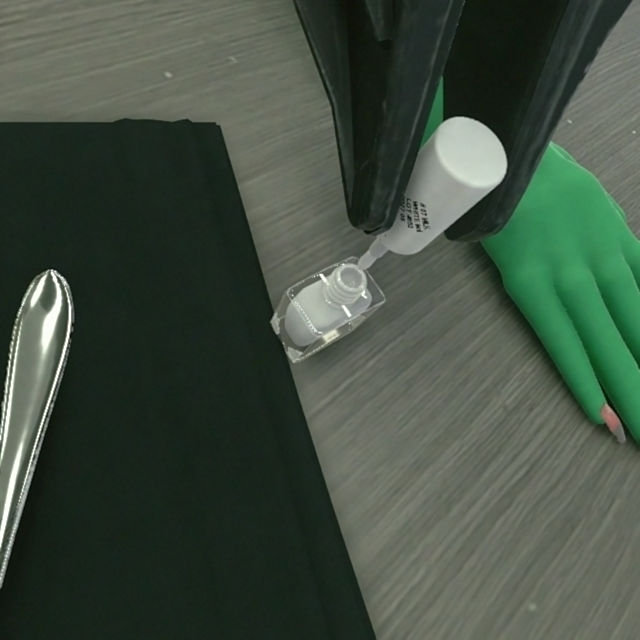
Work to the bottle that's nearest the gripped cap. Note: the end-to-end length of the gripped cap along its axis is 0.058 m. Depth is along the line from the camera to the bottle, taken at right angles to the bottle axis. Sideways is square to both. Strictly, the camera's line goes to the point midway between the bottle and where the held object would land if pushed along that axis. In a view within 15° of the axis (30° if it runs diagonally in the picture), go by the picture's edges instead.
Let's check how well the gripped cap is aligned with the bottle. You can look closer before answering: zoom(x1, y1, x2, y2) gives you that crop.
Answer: zoom(300, 190, 410, 300)
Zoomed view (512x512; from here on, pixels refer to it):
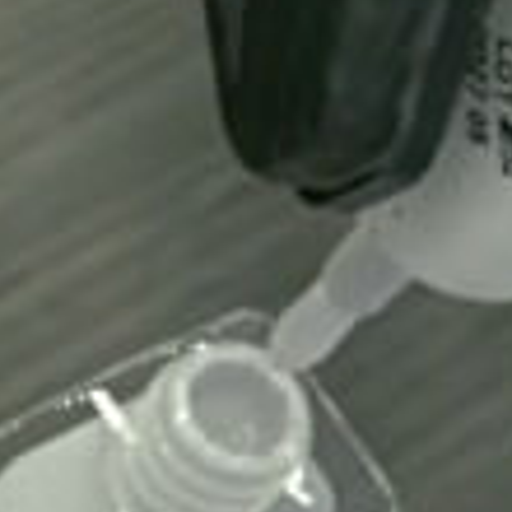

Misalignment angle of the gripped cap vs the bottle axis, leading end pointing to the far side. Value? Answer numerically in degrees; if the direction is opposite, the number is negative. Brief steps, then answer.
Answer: If it were straight, the gripped cap would be seen about 36° from end-on
It's seen about 32° from end-on
Its tail end leans 36 - 32 = 4° to the near side, so its leading end points to the far side
So: 4

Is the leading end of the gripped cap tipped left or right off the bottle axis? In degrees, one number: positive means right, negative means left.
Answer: -3
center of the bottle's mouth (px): x=241, y=406
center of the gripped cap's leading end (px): x=279, y=360
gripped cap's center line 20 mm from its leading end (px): x=411, y=224
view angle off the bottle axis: 35°
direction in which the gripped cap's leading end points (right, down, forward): [-0.29, 0.28, 0.91]
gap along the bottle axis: 6.5 mm
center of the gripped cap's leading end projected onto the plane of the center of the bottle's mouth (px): x=243, y=405
